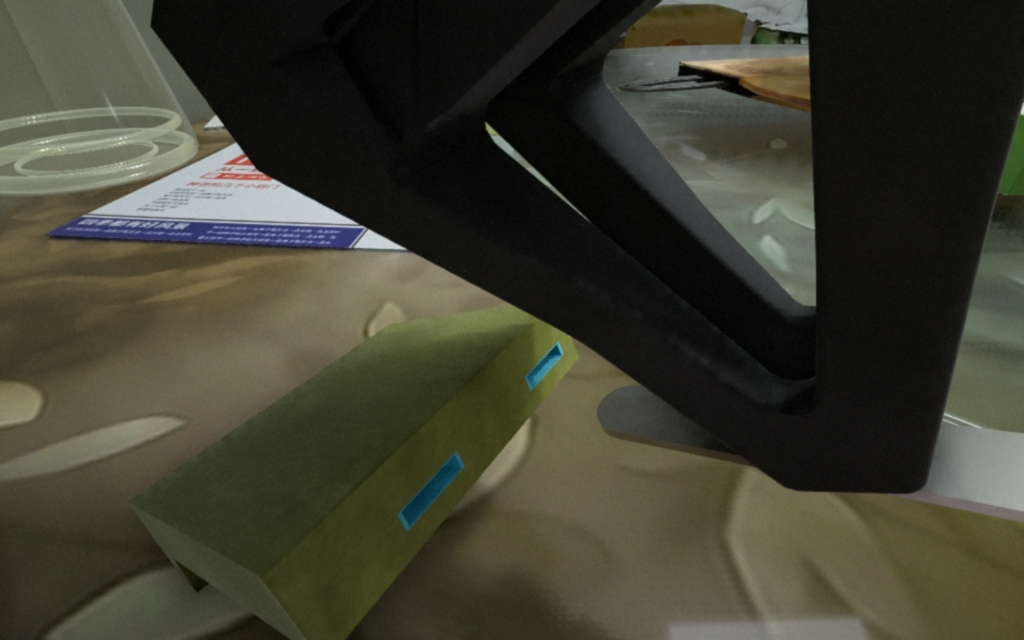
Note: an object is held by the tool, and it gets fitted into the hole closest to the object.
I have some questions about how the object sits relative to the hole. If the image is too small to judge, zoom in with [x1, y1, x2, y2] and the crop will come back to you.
[470, 270, 680, 480]
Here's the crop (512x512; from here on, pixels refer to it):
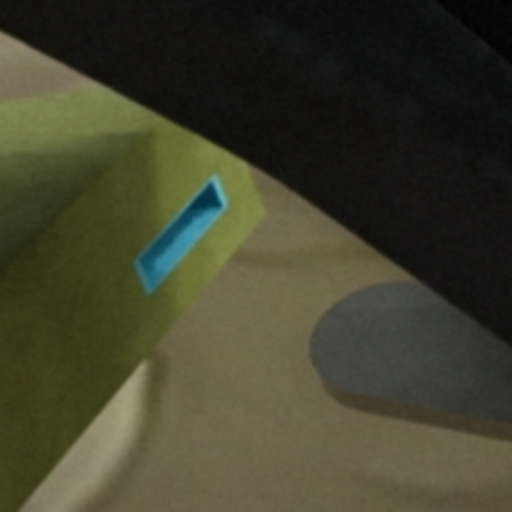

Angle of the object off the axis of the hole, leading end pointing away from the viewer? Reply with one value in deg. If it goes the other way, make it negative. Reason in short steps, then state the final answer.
Leading end at (319, 333)
10 mm back along its center line: (453, 354)
If it were straight, that would be at (452, 336)
The difference has a component of 1.0 px away from the viewer
At about 6.53 px/mm, that's 1.0 / 6.53 = 0.2 mm
Its tail end leans asin(0.2 / 10) = 1° that way, so its leading end points toward the viewer
So: -1

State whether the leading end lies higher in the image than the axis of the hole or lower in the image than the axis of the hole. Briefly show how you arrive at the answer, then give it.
Leading end at (319, 333), hole at (183, 232)
Gap along the axis ≈ 11.3 mm
Pushed straight in, it lands at (192, 330)
Its miss has a component of 98.7 px toward the bottom of the picture
Scale that way ≈ 12.98 px/mm
Offset = 98.7 / 12.98 = 7.6 mm
So: Lower

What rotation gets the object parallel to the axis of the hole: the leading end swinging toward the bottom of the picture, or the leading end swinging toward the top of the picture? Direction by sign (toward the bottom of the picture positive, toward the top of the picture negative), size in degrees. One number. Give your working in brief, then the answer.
Leading end at (319, 333)
10 mm back along its center line: (453, 354)
If it were straight, that would be at (452, 336)
The difference has a component of 18.7 px toward the bottom of the picture
At about 15.37 px/mm, that's 18.7 / 15.37 = 1.2 mm
Its tail end leans asin(1.2 / 10) = 7° that way, so its leading end points toward the top of the picture
So: 7

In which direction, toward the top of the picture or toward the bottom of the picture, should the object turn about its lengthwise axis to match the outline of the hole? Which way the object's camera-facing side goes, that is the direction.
Up

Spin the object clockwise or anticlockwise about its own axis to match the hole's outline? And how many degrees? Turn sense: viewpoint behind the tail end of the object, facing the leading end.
Clockwise, 9 degrees

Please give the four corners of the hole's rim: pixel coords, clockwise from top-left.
(212, 179), (223, 207), (151, 288), (139, 259)

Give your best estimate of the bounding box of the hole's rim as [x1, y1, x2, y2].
[139, 179, 223, 288]

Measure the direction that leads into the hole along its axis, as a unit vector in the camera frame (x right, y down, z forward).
[-0.76, 0.10, 0.64]

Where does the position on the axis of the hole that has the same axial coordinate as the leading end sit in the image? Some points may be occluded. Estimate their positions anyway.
(309, 226)
